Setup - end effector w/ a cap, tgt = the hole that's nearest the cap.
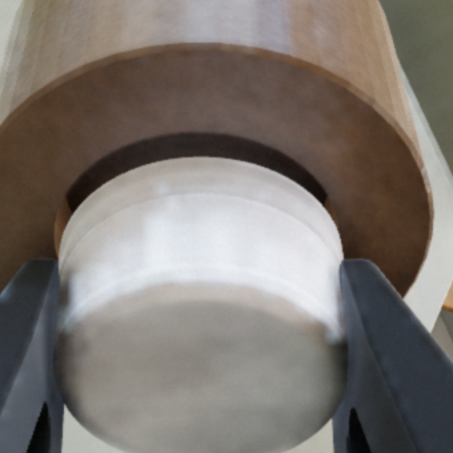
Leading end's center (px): [198, 264]
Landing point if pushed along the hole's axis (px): [198, 246]
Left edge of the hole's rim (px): [54, 244]
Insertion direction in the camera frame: [0.08, -0.68, 0.73]
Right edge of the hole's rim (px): [338, 245]
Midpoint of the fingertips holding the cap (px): [196, 299]
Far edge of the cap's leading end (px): [198, 356]
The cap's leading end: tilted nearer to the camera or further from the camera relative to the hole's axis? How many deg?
Further, 0.2°
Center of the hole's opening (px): [194, 244]
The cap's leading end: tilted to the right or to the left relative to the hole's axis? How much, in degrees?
Left, 0.3°
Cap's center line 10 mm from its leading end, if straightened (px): [198, 331]
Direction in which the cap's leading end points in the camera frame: [0.07, -0.68, 0.73]
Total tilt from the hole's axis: 0.4°
